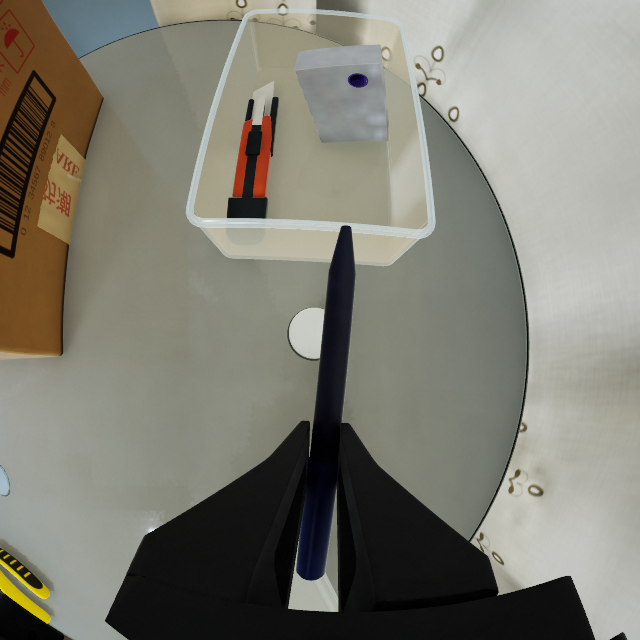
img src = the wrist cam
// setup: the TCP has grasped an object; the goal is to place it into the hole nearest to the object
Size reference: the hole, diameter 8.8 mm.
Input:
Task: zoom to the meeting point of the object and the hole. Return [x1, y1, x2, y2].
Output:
[130, 0, 500, 370]
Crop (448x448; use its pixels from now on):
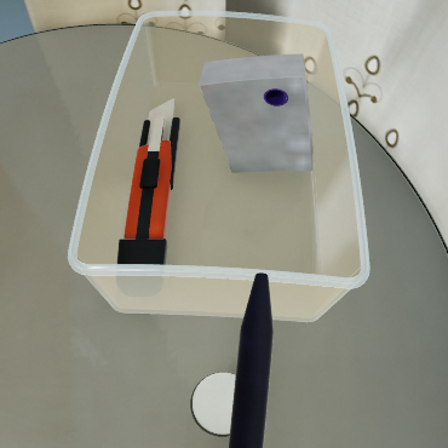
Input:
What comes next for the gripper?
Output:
Move the object 4.1 mm further from the camera. Then guide it straight in.
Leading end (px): (262, 272)
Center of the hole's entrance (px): (275, 97)
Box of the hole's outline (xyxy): [265, 90, 286, 104]
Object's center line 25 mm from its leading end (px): (255, 351)
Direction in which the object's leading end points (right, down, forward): [0.10, -0.99, 0.12]
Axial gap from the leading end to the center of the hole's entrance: 87.4 mm
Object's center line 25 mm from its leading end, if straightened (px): (254, 350)
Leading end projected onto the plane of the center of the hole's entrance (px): (276, 90)
